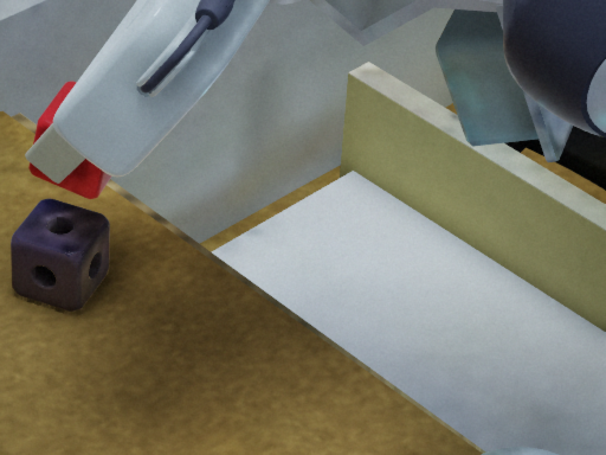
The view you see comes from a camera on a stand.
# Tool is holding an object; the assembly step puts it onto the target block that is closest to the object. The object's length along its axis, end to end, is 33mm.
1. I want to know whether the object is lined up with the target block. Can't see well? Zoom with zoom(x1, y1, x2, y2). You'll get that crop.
zoom(0, 110, 200, 310)
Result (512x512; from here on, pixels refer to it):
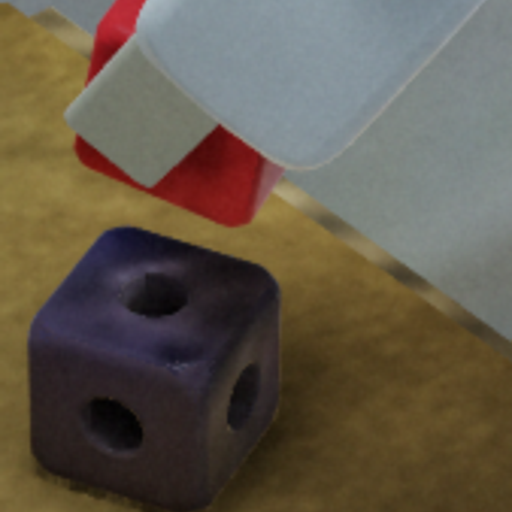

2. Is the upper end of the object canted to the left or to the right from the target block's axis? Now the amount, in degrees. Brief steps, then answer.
Bottom at (193, 146)
10 mm back along its center line: (202, 104)
If it were straight, that would be at (193, 100)
The difference has a component of 9.1 px to the right
At about 5.89 px/mm, that's 9.1 / 5.89 = 1.5 mm
Its upper end leans asin(1.5 / 10) = 9° that way, so its bottom points to the left
So: right, 9°

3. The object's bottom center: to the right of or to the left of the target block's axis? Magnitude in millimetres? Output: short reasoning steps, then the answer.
Bottom at (193, 146), target block at (154, 293)
Gap along the axis ≈ 24.9 mm
Pushed straight on, it lands at (193, 259)
Its miss has a component of 38.7 px to the right
Scale that way ≈ 5.78 px/mm
Offset = 38.7 / 5.78 = 6.7 mm
So: right, 6.7 mm

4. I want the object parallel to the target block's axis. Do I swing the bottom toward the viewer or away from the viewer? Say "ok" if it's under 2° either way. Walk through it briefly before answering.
If it were straight, the object would be seen about 52° from end-on
It's seen about 47° from end-on
Its upper end leans 52 - 47 = 5° toward the viewer, so its bottom points away from the viewer
So: toward

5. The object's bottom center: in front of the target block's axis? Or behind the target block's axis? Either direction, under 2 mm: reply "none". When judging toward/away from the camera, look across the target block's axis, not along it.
behind

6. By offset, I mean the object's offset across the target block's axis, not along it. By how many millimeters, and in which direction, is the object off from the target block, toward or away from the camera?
9.3 mm away from the camera

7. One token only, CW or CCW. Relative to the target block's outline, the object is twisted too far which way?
CCW

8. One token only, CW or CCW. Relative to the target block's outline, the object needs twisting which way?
CW

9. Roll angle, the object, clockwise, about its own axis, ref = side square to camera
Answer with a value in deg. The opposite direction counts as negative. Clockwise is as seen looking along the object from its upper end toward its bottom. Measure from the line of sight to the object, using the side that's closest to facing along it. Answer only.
16
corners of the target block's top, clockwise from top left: (111, 214), (281, 266), (199, 375), (25, 321)
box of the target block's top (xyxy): [25, 214, 281, 375]
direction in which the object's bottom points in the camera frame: [-0.22, 0.70, 0.68]
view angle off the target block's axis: 51°
